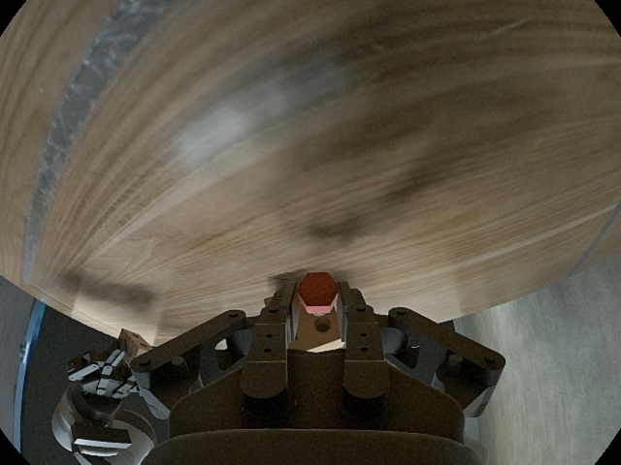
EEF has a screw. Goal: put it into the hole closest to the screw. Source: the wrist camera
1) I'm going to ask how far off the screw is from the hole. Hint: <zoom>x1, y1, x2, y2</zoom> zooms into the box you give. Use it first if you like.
<zoom>270, 270, 370, 370</zoom>
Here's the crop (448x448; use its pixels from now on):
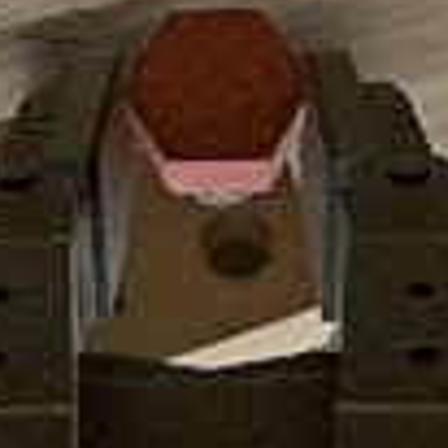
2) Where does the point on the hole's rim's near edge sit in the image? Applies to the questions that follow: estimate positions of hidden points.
(236, 279)
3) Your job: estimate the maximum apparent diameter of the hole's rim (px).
74 px
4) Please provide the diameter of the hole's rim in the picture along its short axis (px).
69 px
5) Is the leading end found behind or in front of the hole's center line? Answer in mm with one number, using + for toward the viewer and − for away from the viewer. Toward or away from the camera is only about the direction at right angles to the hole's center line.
-4
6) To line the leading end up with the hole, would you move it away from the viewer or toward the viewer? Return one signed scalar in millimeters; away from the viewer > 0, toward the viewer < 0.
-4
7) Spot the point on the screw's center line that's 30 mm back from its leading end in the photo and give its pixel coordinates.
(217, 94)
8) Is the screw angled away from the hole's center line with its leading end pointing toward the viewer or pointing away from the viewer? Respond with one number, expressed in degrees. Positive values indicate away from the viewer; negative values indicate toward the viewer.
-0.3
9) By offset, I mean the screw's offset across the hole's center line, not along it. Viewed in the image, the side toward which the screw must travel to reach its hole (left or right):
Right
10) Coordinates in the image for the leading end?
(221, 170)
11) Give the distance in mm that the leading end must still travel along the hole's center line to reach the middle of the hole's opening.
Hard to tell at this size: roughly 17 to 39 mm. A closer look would settle it.
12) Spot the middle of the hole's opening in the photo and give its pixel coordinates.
(236, 244)
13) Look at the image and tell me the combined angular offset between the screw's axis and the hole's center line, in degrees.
0.8°
